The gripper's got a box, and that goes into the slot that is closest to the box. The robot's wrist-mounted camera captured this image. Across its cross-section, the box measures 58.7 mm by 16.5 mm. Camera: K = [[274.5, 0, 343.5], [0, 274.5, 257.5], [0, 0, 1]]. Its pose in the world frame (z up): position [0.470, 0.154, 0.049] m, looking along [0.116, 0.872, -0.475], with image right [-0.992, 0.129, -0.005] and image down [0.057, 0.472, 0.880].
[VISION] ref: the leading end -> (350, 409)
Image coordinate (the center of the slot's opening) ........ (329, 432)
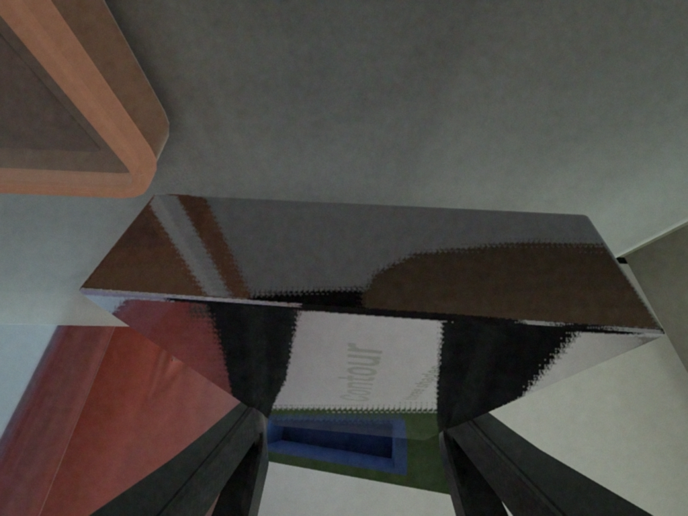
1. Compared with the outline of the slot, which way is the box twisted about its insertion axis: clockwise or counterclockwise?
It's twisted counterclockwise.

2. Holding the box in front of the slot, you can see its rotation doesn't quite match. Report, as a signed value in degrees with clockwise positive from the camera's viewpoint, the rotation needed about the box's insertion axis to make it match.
+2.9 degrees

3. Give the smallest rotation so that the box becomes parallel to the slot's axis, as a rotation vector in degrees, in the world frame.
[-10, 0, 6]

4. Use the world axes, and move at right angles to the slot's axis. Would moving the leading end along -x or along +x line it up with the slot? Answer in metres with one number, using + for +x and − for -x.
0.012

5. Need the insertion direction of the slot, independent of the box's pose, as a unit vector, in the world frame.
[0.02, 1.00, 0.00]

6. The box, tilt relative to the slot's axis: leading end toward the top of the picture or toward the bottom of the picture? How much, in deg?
Down, 9.8 degrees

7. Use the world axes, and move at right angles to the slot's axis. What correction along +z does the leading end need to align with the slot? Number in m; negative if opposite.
0.010

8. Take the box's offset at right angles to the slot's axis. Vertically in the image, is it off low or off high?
High

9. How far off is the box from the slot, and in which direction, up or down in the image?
10 mm up

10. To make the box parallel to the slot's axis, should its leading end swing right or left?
Right

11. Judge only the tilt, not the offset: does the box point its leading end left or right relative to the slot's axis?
Left

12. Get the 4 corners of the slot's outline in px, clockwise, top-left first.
(273, 401), (396, 419), (394, 468), (263, 446)

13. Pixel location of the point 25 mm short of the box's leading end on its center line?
(350, 395)

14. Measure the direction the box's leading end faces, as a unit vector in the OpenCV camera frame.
[0.01, 0.62, 0.79]

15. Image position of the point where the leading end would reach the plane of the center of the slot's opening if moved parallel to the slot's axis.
(354, 408)
